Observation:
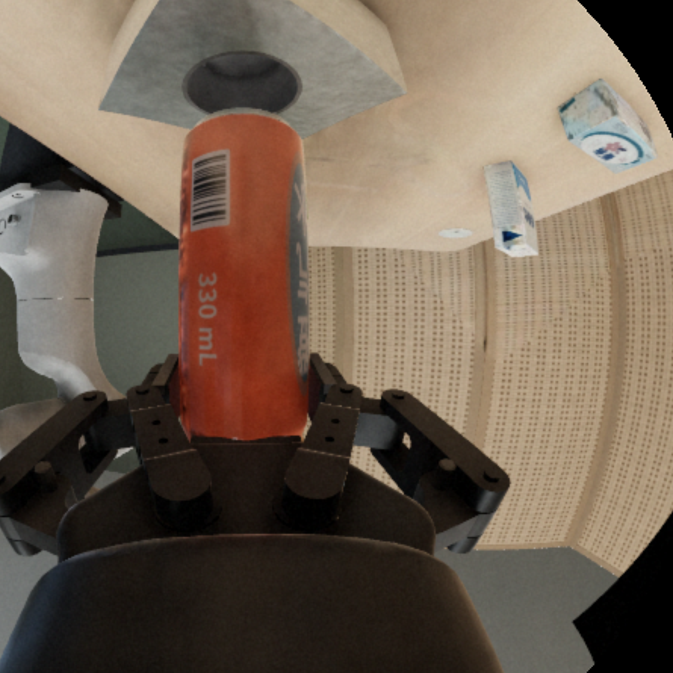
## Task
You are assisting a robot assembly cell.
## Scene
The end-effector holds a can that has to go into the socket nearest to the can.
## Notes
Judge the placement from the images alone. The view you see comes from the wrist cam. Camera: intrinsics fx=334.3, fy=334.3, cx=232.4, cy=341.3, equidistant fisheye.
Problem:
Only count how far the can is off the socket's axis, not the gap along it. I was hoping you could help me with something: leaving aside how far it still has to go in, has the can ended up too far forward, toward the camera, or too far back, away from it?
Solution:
forward
